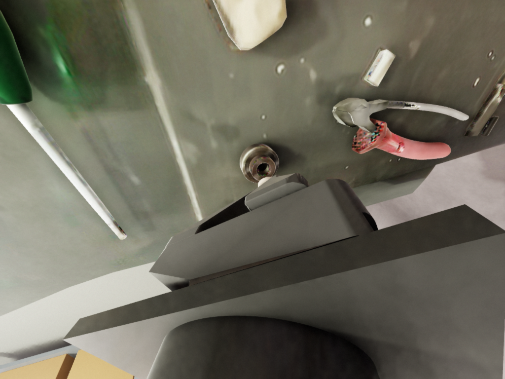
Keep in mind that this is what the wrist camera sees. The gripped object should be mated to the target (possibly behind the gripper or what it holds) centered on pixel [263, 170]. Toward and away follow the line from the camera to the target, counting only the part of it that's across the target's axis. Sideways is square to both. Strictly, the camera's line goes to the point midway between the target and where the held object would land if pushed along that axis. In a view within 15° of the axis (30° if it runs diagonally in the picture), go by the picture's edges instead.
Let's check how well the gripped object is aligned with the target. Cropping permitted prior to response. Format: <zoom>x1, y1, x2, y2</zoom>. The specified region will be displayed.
<zoom>210, 130, 310, 230</zoom>
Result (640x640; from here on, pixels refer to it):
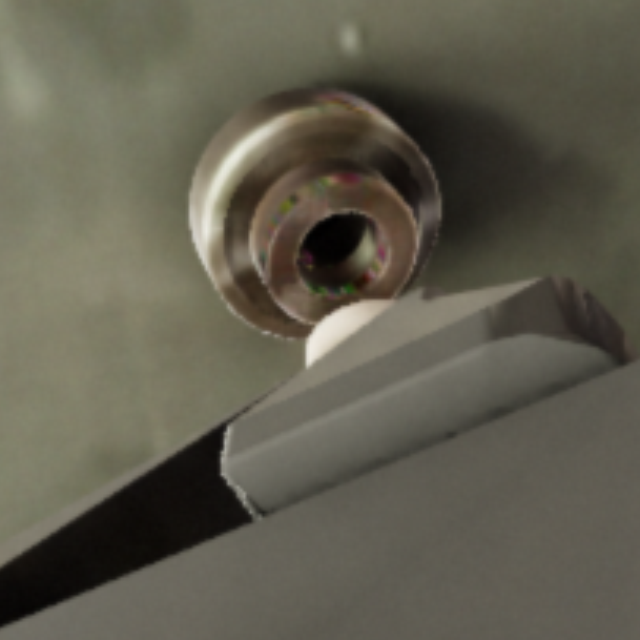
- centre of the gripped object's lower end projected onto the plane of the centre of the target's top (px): (359,322)
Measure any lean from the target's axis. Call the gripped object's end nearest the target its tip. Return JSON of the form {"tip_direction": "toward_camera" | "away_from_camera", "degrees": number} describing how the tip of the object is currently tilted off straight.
{"tip_direction": "toward_camera", "degrees": 6.8}
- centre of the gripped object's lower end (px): (373,344)
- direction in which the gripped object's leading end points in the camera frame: [-0.07, -0.73, 0.68]
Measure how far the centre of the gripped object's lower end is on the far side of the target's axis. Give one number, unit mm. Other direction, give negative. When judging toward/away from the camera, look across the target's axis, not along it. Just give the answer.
+8.8
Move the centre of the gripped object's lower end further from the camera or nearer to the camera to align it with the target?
nearer
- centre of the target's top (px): (344,258)
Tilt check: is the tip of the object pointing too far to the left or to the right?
right
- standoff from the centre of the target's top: 5.2 mm
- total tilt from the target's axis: 17.7°
